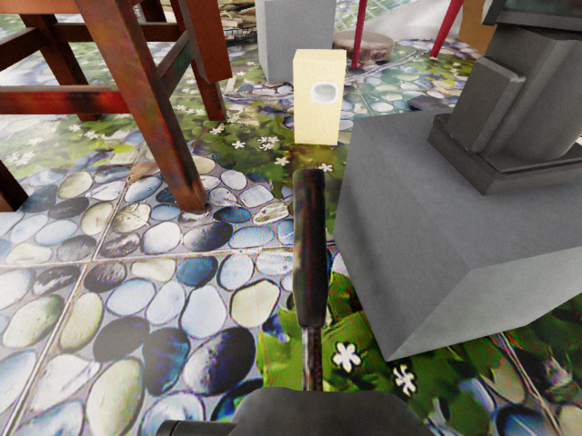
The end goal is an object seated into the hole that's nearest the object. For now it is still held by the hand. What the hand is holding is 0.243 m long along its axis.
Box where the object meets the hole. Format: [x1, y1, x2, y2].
[180, 0, 480, 300]
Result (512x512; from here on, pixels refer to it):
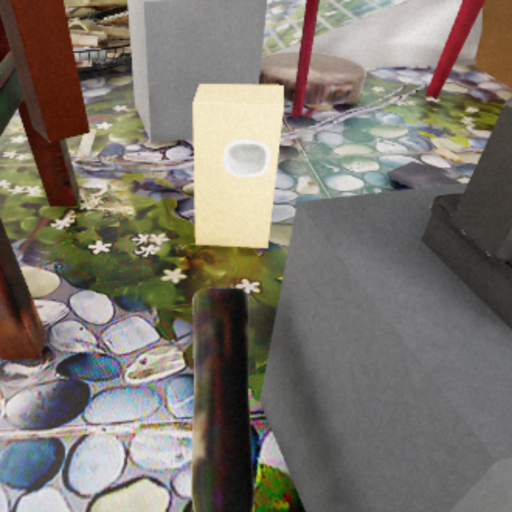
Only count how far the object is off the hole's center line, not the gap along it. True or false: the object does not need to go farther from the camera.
False
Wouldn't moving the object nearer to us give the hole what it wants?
No
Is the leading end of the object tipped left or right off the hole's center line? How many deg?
Left, 6°
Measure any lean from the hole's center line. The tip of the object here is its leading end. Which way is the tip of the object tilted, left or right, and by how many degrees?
Left, 6 degrees
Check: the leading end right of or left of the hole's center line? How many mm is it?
Left, 5.0 mm
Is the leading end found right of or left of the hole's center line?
Left
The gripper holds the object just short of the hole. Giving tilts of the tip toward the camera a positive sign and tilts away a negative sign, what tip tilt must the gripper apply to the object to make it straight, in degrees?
-13°
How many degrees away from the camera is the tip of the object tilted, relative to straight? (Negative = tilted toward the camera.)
-13°
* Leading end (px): (221, 298)
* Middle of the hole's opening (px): (246, 159)
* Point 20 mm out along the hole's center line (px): (245, 169)
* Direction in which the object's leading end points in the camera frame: [0.03, -0.87, 0.49]
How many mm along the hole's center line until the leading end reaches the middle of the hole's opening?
Unclear from this far: probably 196 to 240 mm. A closer look would settle it.
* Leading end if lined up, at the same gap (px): (227, 322)
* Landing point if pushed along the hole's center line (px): (243, 138)
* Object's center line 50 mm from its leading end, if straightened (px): (211, 368)
